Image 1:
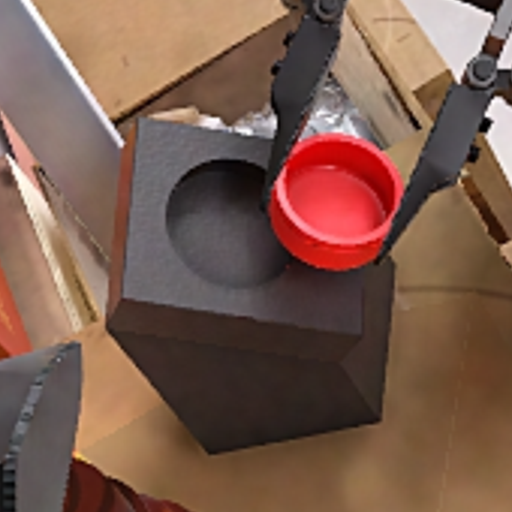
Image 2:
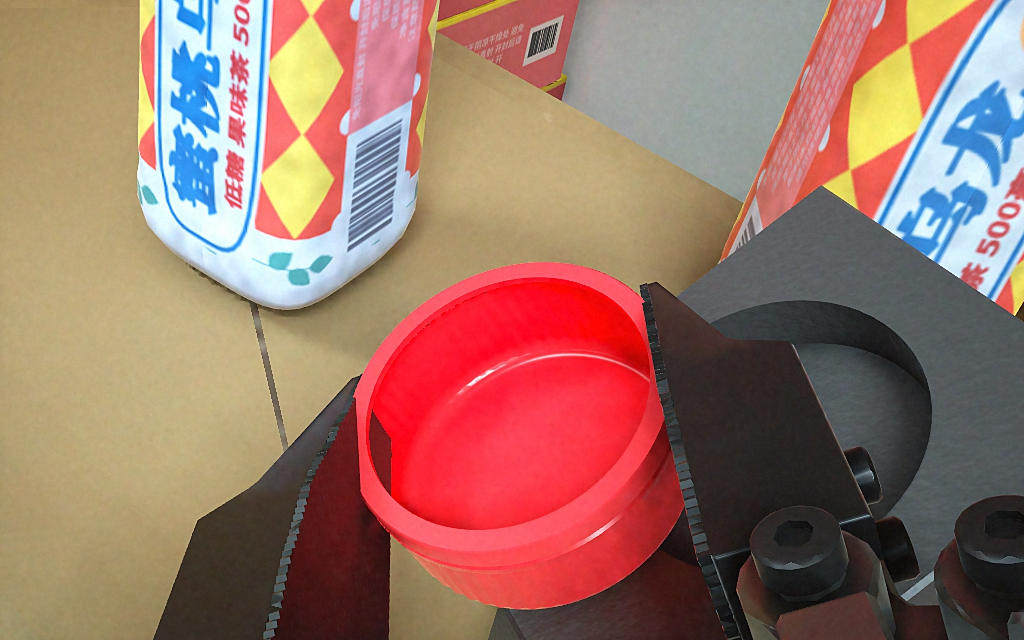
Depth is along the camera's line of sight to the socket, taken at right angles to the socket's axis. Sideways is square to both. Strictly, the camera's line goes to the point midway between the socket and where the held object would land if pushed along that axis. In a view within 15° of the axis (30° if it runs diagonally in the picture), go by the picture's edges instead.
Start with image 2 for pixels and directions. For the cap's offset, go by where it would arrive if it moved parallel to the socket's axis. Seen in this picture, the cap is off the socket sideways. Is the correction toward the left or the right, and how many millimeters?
Toward the right, 27 mm
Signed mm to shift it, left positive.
-27 mm
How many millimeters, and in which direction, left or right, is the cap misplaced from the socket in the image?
27 mm, left
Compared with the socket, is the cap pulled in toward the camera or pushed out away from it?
Pulled in
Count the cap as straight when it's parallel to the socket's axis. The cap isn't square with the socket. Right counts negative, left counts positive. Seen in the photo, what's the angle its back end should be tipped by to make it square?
7°
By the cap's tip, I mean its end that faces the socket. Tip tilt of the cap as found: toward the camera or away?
As found, the tip is tilted 7° away from the camera.
